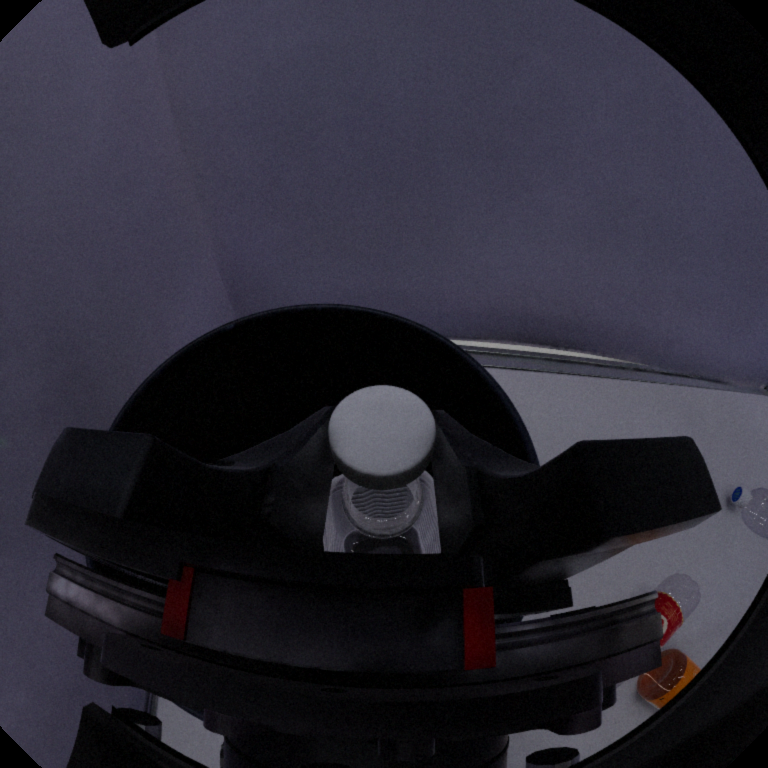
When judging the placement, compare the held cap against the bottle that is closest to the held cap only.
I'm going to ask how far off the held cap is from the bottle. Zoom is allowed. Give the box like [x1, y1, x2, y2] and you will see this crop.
[290, 370, 470, 550]
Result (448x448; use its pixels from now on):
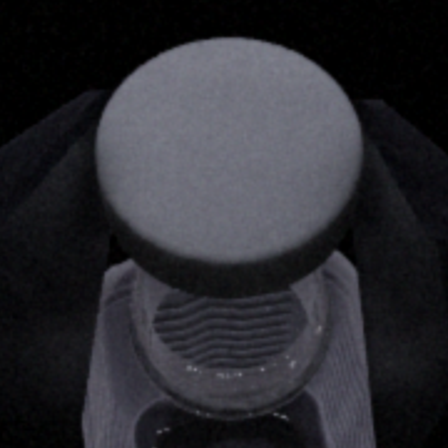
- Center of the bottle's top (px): (229, 288)
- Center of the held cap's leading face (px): (229, 182)
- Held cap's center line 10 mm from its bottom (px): (228, 147)
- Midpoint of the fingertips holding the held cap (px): (231, 85)
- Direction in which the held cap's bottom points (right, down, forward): [0.01, 0.64, 0.76]
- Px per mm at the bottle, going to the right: 5.4
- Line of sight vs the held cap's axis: 31 degrees
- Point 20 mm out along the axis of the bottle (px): (227, 243)
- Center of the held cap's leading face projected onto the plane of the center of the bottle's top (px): (232, 264)
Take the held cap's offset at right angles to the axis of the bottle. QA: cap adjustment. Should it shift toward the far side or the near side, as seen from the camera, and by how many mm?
Near side, 5 mm
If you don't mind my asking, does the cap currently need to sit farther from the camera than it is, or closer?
closer
